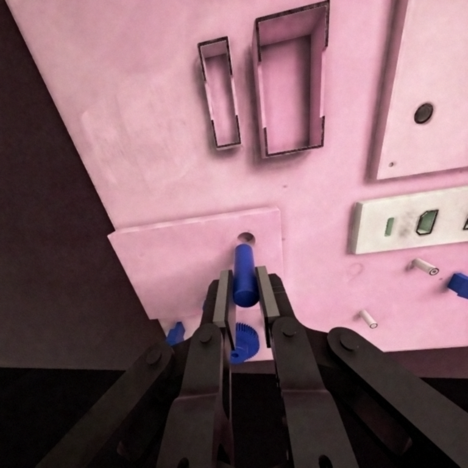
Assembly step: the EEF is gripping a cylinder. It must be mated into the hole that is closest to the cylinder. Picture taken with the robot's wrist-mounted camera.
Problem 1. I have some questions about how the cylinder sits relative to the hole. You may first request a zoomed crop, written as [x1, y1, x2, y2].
[190, 200, 290, 300]
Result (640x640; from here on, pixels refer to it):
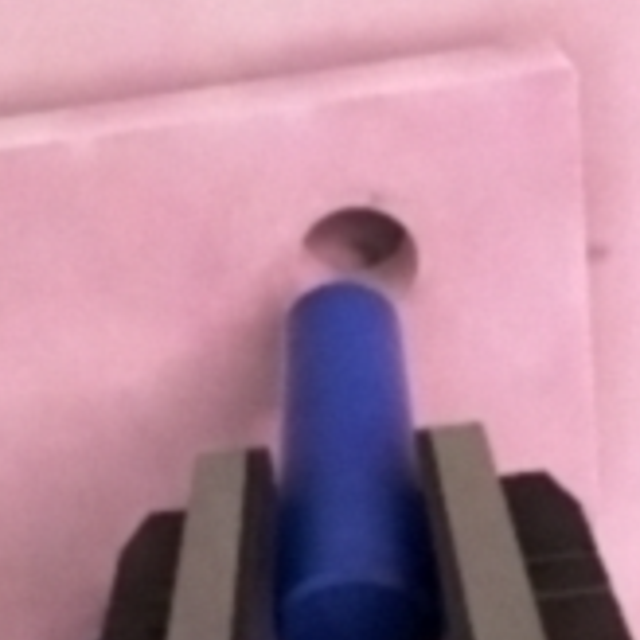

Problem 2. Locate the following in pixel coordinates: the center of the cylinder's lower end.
(341, 329)

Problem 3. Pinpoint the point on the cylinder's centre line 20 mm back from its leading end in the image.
(346, 428)

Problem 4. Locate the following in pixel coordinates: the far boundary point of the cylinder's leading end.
(345, 377)

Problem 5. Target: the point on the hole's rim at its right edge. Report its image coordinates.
(417, 259)

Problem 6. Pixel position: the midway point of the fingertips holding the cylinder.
(353, 558)

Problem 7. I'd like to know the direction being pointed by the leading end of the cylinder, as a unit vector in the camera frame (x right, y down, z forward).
[0.02, -0.47, 0.88]

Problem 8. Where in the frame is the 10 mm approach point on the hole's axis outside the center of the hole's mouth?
(360, 298)

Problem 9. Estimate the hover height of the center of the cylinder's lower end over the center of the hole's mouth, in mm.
7

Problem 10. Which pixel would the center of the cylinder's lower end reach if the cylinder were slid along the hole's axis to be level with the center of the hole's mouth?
(340, 302)

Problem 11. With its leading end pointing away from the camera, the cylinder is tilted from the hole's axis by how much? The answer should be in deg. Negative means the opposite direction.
-5

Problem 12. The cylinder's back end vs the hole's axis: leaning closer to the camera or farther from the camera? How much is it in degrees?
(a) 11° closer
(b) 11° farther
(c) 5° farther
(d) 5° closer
c

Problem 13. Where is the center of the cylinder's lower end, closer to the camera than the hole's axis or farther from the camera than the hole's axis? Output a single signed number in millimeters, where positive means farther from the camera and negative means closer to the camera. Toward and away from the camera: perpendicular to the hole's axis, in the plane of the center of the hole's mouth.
6

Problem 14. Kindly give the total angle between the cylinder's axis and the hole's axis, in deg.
5
